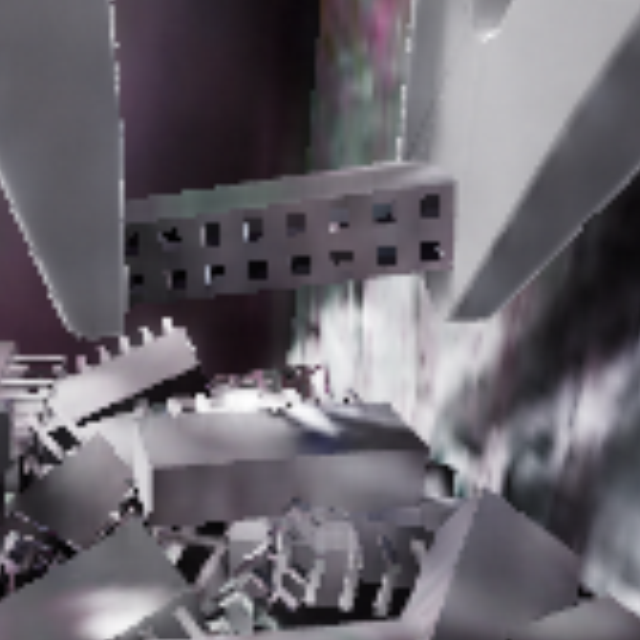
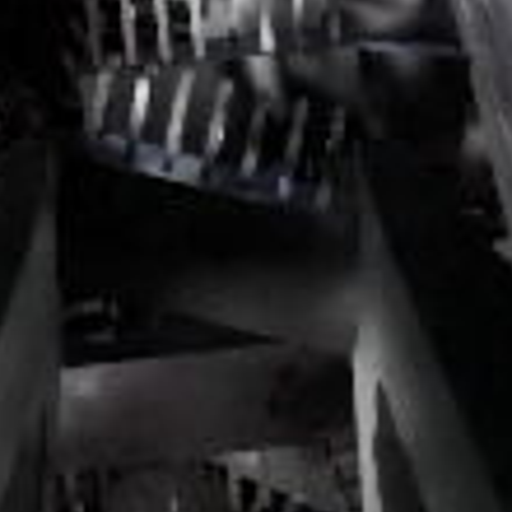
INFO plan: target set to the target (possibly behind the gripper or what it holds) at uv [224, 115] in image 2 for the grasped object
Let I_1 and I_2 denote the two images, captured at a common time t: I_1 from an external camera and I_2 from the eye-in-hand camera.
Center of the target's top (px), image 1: [277, 432]
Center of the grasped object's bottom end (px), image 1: [283, 259]
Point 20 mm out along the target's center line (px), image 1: [300, 147]
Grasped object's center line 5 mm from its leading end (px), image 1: [277, 182]
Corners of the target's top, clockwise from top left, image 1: [132, 417], [388, 400], [432, 447], [149, 468]
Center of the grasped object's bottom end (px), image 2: [225, 185]
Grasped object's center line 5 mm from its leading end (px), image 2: [217, 214]
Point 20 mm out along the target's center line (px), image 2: [238, 234]
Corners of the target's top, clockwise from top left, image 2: [78, 74], [357, 42], [369, 155], [92, 187]
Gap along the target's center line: 1.3 cm
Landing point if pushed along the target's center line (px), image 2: [218, 113]
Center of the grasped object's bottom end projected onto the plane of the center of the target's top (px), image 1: [270, 431]
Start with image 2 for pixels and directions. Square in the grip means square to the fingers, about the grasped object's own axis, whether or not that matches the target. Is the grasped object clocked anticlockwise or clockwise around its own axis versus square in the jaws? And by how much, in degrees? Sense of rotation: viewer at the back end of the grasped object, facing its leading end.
12 degrees clockwise
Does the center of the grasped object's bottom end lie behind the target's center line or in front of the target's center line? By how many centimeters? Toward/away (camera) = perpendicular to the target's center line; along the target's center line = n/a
0.0 cm
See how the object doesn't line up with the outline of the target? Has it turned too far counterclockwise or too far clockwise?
clockwise
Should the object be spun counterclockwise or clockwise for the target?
Counterclockwise
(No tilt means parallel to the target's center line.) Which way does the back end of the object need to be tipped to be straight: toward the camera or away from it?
The back end needs to be tipped away from the camera.
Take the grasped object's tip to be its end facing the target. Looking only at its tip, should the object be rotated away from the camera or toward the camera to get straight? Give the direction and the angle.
Toward the camera, 4°
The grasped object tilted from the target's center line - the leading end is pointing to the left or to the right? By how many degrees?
8 degrees right
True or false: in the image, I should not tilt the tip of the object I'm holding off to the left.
False
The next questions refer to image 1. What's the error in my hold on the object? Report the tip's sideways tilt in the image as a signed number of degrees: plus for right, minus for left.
9°
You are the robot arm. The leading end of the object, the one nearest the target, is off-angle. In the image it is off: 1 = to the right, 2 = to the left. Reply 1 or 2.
1
